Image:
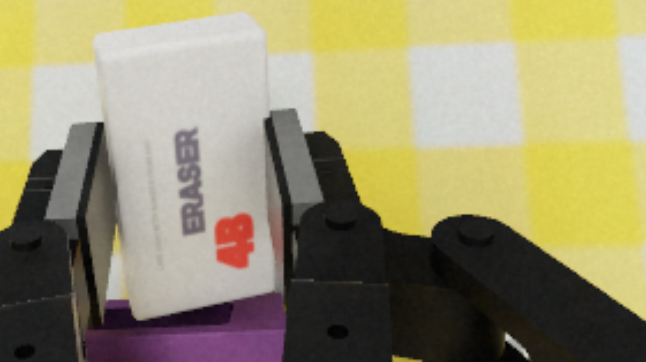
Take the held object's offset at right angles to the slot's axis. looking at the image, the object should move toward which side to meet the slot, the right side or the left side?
the left side
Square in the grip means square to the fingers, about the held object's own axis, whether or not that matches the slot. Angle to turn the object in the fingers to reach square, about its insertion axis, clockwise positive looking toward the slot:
+13°
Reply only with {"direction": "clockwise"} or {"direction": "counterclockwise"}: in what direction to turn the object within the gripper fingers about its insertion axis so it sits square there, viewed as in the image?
{"direction": "clockwise"}
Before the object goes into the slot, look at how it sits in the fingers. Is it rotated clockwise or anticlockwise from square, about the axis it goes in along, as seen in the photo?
It's rotated anticlockwise from square.
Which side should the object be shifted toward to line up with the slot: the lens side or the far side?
the far side
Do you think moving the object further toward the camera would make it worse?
Yes
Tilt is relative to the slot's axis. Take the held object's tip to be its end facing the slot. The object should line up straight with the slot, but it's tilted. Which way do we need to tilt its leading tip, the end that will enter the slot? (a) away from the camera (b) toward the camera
b
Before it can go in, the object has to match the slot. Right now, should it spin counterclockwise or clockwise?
clockwise
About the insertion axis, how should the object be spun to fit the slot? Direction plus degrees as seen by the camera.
CW 19°
